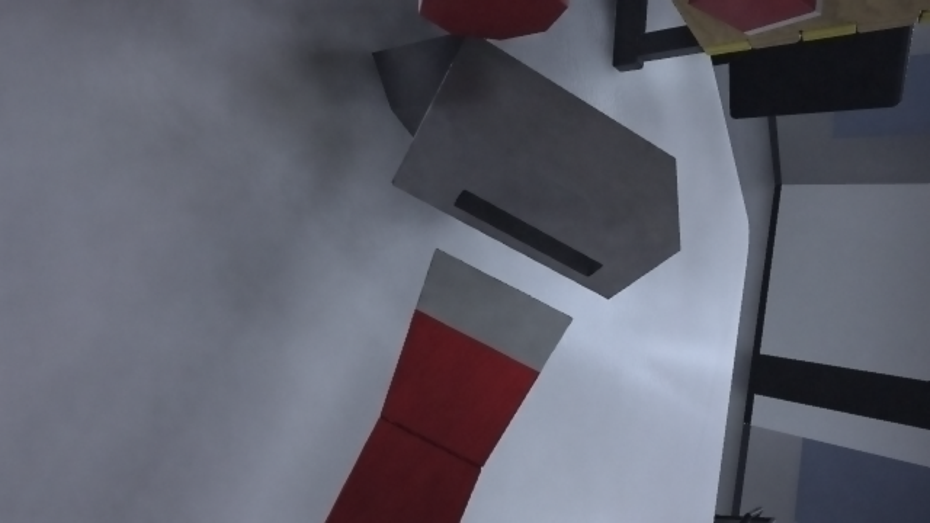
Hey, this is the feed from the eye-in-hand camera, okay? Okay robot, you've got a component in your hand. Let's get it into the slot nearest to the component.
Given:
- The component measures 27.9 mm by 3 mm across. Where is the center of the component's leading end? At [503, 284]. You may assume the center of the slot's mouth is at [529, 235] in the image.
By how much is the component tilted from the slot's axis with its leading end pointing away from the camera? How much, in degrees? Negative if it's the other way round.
-13
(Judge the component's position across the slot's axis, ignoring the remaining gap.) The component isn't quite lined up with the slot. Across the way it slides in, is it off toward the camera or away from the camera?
away
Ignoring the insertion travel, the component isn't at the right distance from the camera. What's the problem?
It's too far from the camera.
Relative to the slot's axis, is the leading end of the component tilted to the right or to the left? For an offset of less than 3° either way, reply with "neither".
right
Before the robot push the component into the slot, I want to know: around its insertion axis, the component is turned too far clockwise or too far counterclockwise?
Too far counterclockwise
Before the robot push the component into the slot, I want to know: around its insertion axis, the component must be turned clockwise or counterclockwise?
Clockwise
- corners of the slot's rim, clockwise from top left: [463, 188], [604, 265], [588, 277], [452, 204]
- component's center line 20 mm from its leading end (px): [456, 384]
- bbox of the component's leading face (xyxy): [434, 246, 574, 321]
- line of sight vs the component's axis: 67°
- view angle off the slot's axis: 46°
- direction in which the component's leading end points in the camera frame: [0.42, -0.81, 0.41]
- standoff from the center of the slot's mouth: 0.0074 m
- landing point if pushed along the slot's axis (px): [510, 255]
